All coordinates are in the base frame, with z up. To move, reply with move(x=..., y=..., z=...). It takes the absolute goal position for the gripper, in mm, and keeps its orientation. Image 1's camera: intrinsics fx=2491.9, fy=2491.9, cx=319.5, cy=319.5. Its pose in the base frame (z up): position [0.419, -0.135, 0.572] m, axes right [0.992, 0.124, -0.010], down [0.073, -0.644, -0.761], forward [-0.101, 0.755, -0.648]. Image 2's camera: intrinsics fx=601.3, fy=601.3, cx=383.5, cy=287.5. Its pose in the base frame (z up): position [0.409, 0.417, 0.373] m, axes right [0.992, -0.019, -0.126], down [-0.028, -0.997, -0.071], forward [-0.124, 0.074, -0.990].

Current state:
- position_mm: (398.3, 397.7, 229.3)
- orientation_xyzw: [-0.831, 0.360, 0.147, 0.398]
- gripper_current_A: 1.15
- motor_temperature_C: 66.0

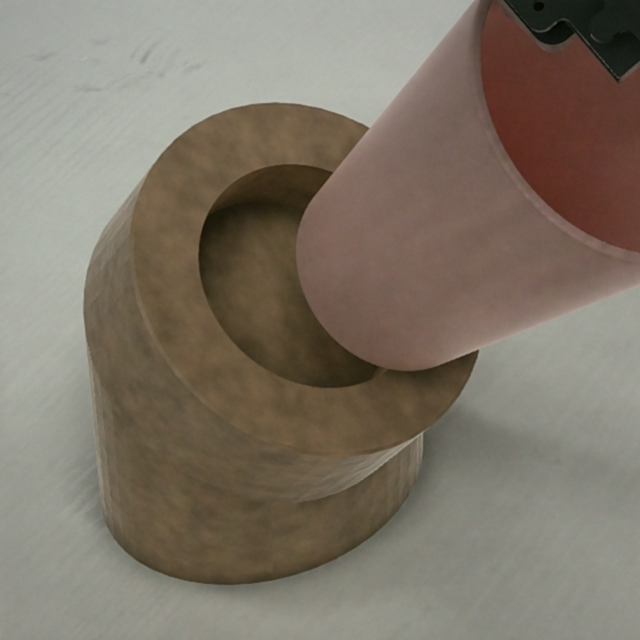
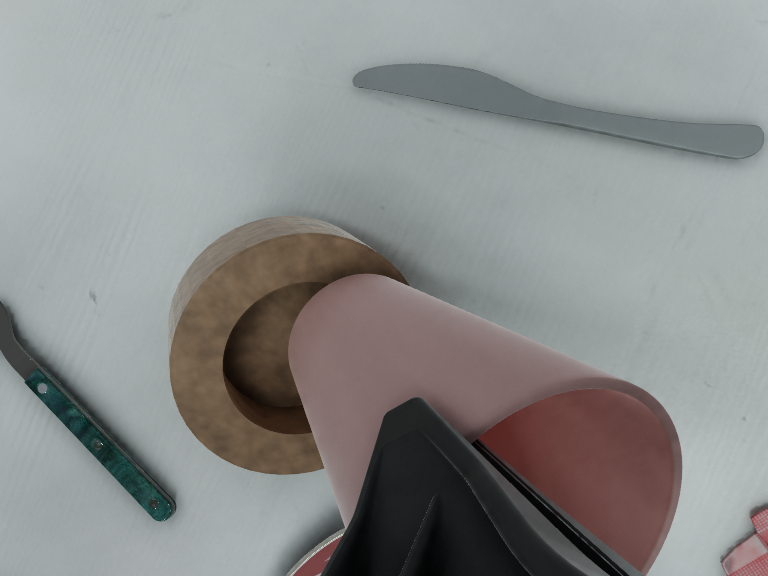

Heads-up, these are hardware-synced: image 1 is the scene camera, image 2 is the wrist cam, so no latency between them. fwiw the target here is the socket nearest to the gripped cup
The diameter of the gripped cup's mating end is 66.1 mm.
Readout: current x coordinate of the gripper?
398.3 mm

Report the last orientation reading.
[-0.831, 0.360, 0.147, 0.398]

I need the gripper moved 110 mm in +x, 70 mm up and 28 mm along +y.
move(x=508.3, y=425.7, z=299.3)
